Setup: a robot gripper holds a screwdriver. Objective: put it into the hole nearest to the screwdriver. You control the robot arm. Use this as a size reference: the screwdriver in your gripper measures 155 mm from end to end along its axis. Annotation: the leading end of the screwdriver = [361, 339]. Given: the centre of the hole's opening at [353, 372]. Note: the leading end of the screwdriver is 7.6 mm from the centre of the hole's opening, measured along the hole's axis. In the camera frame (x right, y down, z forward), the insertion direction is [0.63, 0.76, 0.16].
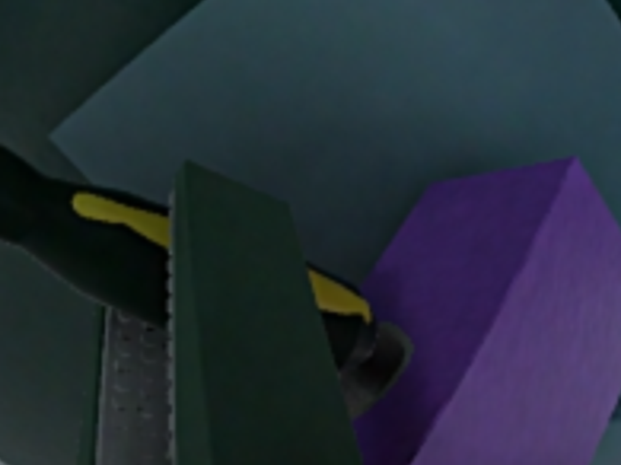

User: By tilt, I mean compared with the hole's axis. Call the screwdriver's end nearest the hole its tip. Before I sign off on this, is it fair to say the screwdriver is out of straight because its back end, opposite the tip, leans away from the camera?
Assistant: No
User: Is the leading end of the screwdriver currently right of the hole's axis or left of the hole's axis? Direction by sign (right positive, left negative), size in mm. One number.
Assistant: 7
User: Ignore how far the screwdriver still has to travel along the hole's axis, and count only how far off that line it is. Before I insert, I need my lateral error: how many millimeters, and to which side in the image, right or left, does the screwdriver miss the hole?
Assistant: 7 mm, right
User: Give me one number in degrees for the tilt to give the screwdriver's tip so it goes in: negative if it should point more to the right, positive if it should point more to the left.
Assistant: +22°
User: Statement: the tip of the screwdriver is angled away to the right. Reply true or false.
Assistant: true
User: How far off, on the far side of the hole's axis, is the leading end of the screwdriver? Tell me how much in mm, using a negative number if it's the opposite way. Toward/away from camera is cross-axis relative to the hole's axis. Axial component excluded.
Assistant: -4
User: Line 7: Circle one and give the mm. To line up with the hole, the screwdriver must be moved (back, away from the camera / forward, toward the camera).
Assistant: Back, away from the camera, 4 mm
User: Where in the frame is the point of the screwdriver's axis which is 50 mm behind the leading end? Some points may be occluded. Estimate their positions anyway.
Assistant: [164, 267]
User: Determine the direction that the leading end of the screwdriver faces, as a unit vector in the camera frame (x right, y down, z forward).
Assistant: [0.81, 0.46, 0.36]
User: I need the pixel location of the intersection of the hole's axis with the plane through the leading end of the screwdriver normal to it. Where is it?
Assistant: [333, 353]
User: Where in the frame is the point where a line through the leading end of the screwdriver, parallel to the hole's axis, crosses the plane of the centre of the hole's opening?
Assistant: [381, 358]
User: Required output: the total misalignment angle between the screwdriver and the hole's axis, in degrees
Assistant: 24 degrees
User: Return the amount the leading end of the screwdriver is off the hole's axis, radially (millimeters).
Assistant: 8 mm
